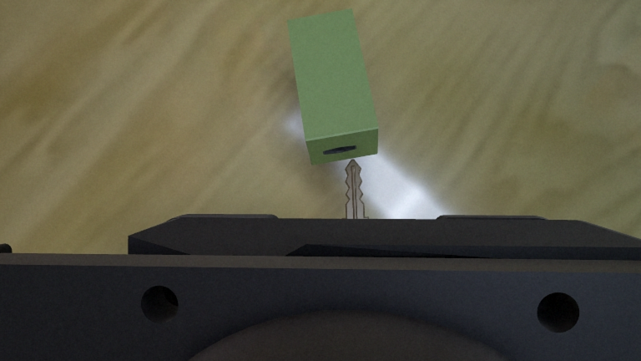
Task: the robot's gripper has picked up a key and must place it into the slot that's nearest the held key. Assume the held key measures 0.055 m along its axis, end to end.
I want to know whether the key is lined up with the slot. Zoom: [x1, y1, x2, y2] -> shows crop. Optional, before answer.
[300, 130, 400, 230]
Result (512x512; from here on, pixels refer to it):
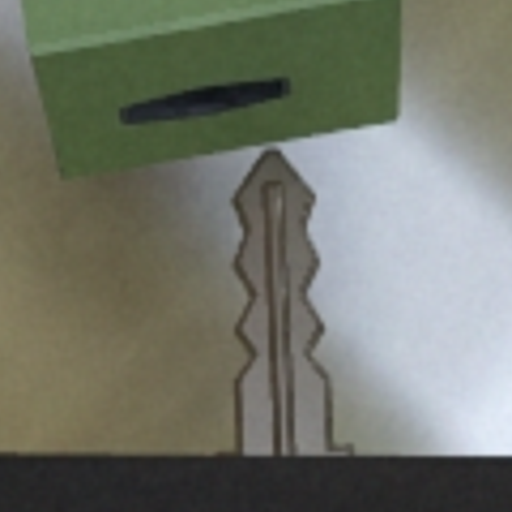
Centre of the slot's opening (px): (205, 101)
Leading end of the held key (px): (271, 150)
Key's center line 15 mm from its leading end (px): (282, 398)
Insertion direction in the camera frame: [-0.15, -0.90, 0.41]
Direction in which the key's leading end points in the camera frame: [-0.03, -0.96, 0.28]
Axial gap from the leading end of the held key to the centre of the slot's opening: 3 mm
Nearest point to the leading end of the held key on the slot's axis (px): (212, 140)
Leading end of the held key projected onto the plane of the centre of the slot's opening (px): (263, 112)
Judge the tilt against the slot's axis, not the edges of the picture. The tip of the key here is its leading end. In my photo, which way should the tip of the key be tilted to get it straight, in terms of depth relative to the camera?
Away from the camera
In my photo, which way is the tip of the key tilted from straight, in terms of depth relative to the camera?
Toward the camera
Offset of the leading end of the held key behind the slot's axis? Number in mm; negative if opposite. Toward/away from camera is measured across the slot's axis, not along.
3
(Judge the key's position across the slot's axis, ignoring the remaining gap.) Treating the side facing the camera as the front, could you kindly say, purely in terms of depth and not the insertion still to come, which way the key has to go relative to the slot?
Toward the front
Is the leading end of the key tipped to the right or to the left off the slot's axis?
Right
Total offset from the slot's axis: 4 mm
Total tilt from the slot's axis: 11°
